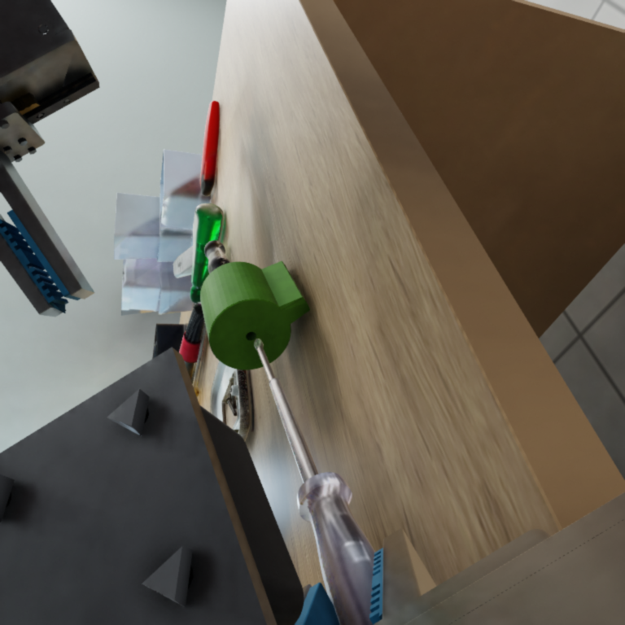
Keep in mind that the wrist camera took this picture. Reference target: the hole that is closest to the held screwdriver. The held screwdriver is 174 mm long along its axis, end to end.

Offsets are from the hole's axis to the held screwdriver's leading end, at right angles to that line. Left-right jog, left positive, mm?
2.1 mm

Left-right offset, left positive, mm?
-2.1 mm

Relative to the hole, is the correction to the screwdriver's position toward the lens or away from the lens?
Away from the lens

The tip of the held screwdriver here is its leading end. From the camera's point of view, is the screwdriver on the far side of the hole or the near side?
The near side

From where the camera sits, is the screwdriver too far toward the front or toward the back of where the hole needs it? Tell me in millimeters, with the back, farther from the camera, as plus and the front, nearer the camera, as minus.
-3.9 mm
